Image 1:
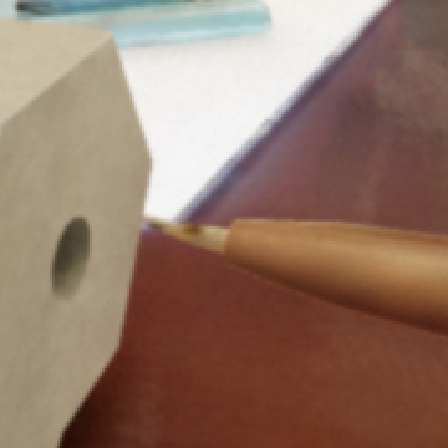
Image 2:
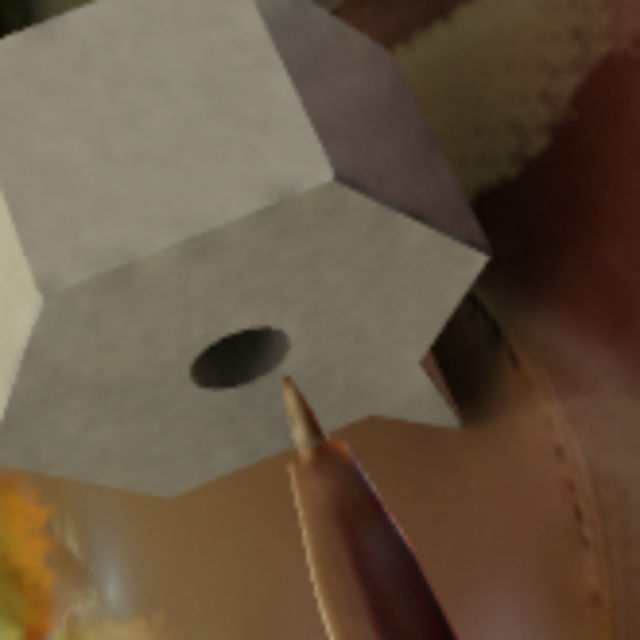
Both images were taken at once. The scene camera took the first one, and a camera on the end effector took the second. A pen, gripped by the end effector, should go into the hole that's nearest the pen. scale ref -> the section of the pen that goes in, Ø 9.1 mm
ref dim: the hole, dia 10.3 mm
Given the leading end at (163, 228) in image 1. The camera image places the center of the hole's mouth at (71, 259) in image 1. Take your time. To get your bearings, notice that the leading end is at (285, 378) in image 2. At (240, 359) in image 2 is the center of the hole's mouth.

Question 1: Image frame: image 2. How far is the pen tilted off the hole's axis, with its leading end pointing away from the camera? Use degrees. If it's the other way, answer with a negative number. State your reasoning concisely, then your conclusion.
Leading end at (285, 378)
20 mm back along its center line: (365, 572)
If it were straight, that would be at (367, 571)
The difference has a component of 0.3 px away from the camera
At about 4.14 px/mm, that's 0.3 / 4.14 = 0.1 mm
Its tail end leans asin(0.1 / 20) = 0° that way
Answer: 0

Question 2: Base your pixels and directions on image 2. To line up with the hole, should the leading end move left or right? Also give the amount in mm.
3.2 mm left

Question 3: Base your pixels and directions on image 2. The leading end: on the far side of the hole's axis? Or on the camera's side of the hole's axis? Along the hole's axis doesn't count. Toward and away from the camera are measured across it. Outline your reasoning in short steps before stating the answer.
Image 2: leading end at (285, 378), hole at (240, 359)
Image 1: leading end at (163, 228), hole at (71, 259)
Let g be the gap along the axis, d the offset away from image 2's camera, and s the offset to the right in image 2
s ≈ 3.2 mm
In image 2 it looks 3.1 mm out along the axis: 0.87 g + 0.49 d - 0.01 s = 3.1
In image 1 it looks -6.0 mm across the axis (down is positive): 0.92 d + 0.39 s = -6.0
Solving: g = 8.0 mm, d = -7.9 mm
Answer: Camera's side
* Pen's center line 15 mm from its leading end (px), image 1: (288, 253)
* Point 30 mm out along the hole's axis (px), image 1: (335, 320)
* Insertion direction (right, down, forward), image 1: [-0.91, -0.18, 0.37]
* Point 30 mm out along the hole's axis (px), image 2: (354, 634)
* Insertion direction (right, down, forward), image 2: [-0.37, -0.84, 0.40]
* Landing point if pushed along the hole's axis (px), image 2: (255, 307)
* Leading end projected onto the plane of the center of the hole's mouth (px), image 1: (101, 215)
